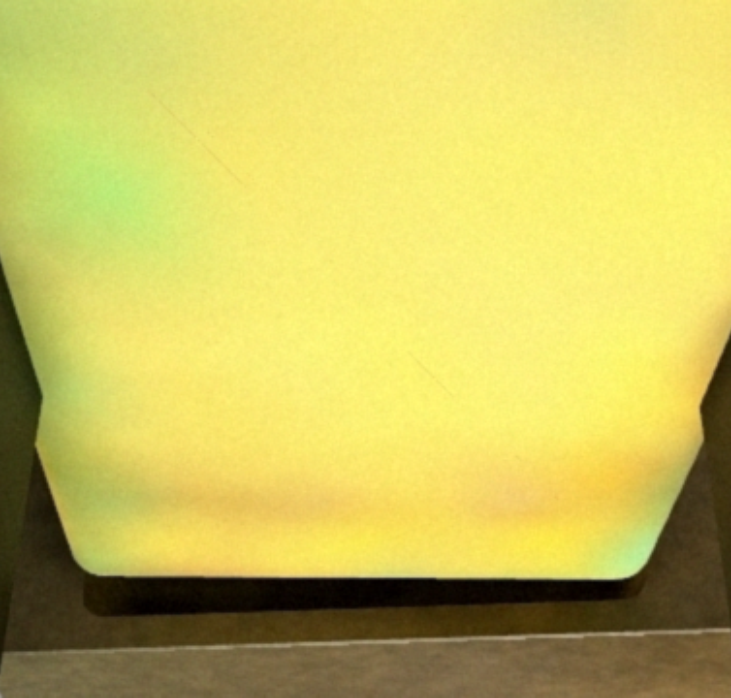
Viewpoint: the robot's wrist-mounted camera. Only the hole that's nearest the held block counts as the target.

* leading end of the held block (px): [362, 543]
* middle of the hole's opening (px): [364, 560]
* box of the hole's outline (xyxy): [78, 505, 649, 617]
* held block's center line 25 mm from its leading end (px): [371, 436]
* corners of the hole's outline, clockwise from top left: [93, 523], [637, 505], [649, 598], [78, 617]
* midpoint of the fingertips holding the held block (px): [382, 261]
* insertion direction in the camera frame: [0.03, 0.60, 0.80]
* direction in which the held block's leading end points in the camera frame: [-0.08, 0.60, 0.80]
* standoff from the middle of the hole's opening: 4.8 mm
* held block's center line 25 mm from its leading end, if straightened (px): [345, 434]
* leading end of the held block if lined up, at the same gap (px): [361, 542]
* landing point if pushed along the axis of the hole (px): [365, 561]
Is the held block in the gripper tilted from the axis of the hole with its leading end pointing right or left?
left
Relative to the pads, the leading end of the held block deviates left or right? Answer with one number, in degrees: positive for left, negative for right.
1
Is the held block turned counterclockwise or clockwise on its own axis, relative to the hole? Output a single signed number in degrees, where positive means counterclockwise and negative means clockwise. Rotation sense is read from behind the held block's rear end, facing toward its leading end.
1
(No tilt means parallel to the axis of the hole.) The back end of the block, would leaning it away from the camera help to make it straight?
Yes
